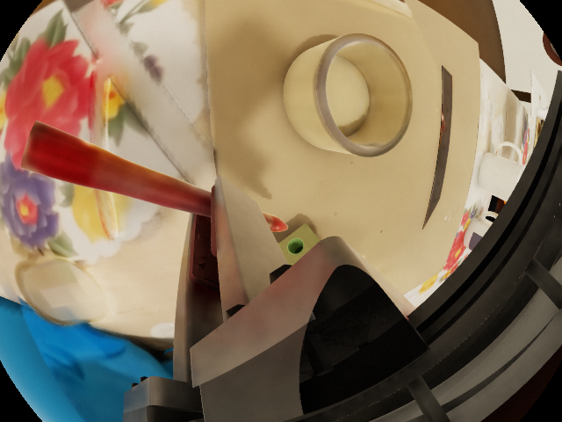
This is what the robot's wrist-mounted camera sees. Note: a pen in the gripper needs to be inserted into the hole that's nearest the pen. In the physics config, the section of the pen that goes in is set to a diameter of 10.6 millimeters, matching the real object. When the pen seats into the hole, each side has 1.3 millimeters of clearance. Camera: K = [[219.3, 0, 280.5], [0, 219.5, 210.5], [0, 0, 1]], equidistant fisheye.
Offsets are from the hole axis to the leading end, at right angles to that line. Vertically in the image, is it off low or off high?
High

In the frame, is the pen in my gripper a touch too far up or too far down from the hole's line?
up

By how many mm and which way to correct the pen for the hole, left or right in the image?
1.5 mm left

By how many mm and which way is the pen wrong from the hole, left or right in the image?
1.5 mm right

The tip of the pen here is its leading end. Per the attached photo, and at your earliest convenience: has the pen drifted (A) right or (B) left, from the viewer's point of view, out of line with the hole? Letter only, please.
A

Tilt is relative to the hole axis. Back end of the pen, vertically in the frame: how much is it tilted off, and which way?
15.7°, down

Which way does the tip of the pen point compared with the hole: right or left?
Right

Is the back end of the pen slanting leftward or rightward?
It slants leftward.

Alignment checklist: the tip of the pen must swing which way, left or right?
left
